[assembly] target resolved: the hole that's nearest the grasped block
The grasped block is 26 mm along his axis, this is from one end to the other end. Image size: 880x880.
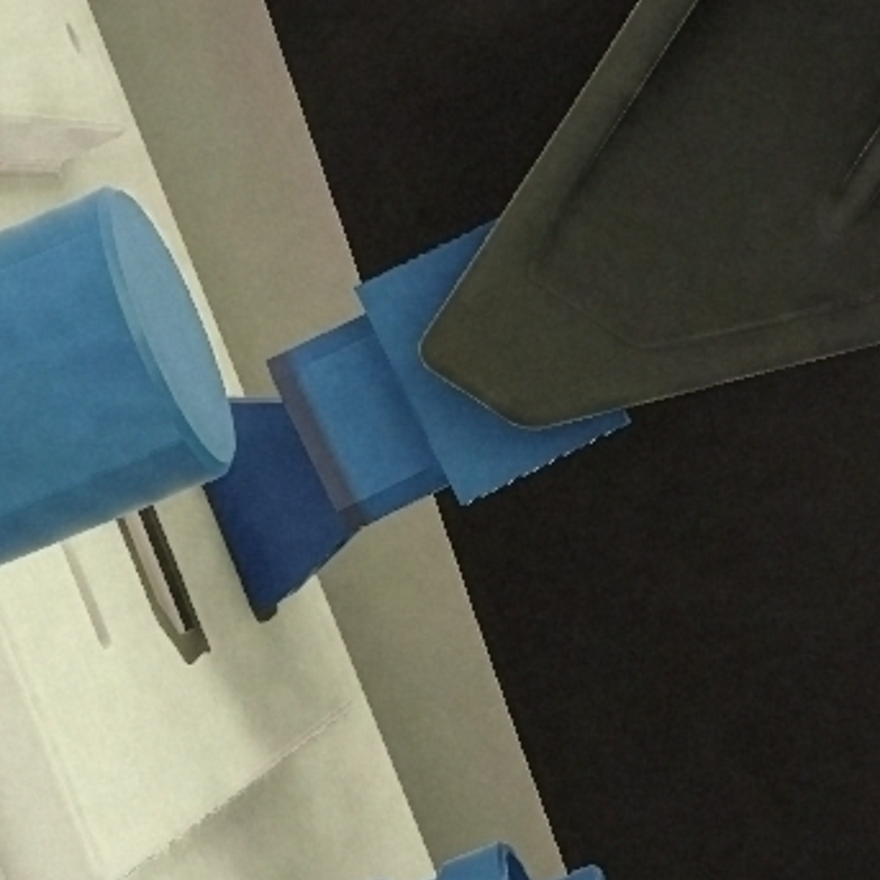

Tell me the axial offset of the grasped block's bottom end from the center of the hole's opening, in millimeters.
17.1 mm
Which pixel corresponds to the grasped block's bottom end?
[309, 446]
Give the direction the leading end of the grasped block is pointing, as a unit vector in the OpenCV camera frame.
[-0.88, 0.44, 0.16]
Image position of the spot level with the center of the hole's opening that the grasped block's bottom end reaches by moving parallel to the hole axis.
[135, 516]
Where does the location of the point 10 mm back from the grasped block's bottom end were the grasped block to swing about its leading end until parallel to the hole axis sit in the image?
[412, 405]
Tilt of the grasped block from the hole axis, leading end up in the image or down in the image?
down
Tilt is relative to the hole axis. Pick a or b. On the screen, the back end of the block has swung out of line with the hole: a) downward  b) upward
b
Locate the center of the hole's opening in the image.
[145, 538]
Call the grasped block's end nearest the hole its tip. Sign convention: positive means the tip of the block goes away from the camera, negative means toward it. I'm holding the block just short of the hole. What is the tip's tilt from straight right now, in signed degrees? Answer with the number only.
-5
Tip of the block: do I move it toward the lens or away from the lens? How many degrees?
Away from the lens, 5°
